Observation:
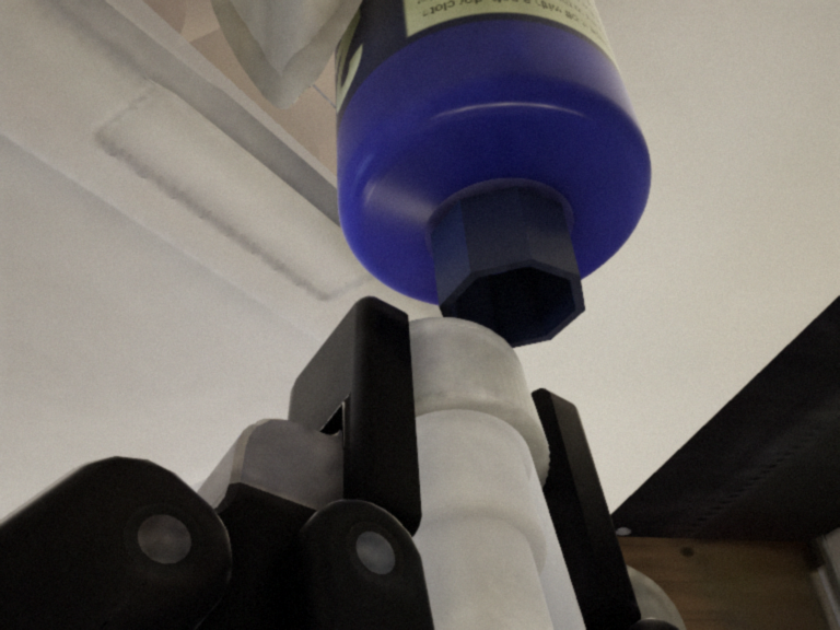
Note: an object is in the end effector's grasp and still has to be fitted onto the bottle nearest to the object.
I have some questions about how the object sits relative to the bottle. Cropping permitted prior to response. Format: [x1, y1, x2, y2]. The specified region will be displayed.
[180, 120, 690, 630]
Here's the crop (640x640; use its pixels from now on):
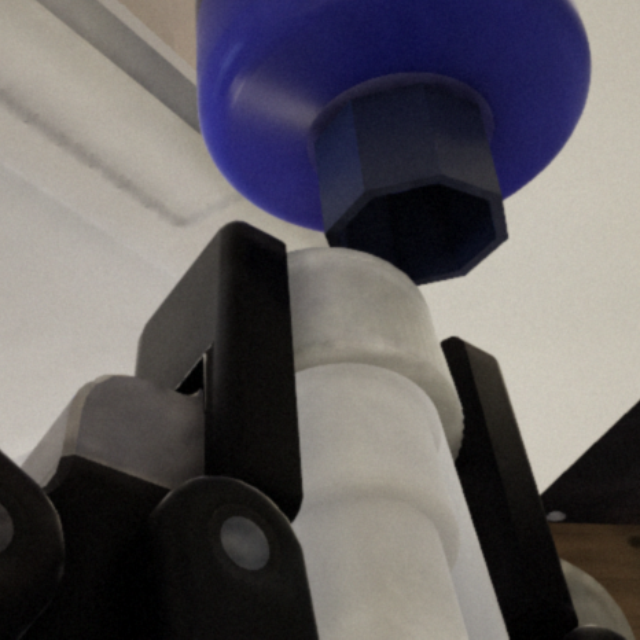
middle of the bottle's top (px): (418, 236)
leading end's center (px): (317, 345)
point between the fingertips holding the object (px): (320, 336)
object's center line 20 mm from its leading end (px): (339, 466)
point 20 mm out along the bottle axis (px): (447, 387)
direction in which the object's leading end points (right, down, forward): [-0.10, -0.53, 0.84]
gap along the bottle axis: 8.7 mm
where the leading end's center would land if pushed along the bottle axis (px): (310, 284)
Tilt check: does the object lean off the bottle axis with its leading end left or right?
left
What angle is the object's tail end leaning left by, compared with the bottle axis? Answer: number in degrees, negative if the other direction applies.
-4
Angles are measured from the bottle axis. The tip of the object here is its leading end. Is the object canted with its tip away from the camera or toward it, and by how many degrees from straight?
Tip away from the camera, 21°
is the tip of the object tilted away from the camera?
yes
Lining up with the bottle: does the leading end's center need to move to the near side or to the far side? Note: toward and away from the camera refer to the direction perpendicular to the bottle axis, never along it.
near side
